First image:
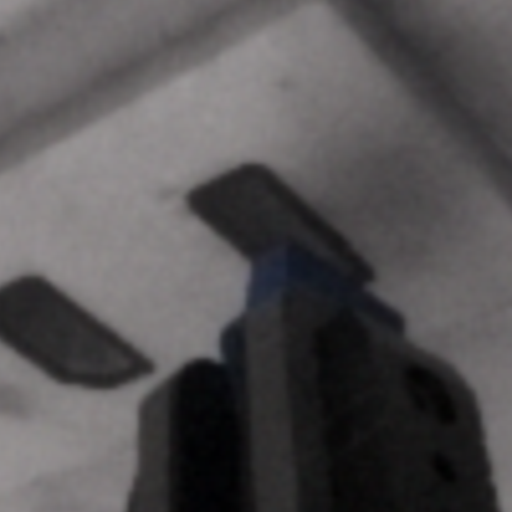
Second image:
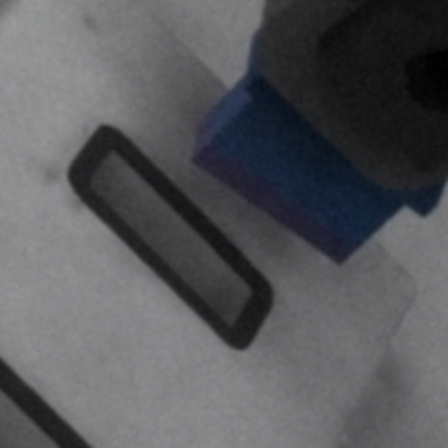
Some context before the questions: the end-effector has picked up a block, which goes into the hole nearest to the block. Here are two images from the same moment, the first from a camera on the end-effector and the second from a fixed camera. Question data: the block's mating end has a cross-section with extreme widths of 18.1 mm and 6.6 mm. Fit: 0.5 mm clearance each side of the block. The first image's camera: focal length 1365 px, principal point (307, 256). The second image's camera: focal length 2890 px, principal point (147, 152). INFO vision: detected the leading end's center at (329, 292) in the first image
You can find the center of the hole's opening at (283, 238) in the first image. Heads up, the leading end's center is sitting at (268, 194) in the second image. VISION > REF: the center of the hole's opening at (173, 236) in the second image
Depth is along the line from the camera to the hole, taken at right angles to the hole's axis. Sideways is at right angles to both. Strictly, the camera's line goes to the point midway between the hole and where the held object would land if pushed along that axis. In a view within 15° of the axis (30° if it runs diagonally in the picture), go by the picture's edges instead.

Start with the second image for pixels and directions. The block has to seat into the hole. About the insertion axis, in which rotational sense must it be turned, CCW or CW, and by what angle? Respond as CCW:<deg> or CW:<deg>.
CW:12
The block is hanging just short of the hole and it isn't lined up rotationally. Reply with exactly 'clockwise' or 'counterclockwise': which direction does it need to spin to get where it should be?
clockwise
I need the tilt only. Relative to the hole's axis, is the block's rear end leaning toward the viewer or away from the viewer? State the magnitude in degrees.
5 degrees away
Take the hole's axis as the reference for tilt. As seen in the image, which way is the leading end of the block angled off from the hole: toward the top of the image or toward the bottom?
bottom
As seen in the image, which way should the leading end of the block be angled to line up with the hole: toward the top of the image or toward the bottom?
top
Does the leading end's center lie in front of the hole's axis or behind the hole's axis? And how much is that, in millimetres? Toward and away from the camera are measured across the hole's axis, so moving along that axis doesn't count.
6 mm behind
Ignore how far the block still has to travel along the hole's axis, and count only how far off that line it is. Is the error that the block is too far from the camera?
Yes
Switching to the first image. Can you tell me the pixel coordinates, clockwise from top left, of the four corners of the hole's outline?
(204, 201), (255, 176), (358, 274), (307, 295)
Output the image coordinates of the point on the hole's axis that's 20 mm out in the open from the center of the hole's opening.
(265, 377)
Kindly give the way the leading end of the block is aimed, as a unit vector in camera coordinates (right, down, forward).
[0.06, -0.66, 0.75]
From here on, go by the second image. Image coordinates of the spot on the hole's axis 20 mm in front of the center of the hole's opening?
(314, 127)
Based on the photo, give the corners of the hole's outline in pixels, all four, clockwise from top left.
(114, 143), (257, 287), (232, 330), (86, 183)
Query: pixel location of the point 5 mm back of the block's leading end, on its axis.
(301, 162)
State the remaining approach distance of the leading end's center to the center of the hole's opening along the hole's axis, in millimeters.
8 mm
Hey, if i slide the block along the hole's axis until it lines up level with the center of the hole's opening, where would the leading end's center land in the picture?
(215, 235)
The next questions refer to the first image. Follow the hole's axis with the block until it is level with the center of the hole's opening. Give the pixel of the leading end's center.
(334, 240)
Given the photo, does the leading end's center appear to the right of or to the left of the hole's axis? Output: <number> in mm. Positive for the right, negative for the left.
6
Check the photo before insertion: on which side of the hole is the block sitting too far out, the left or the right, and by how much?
The right, 6 mm
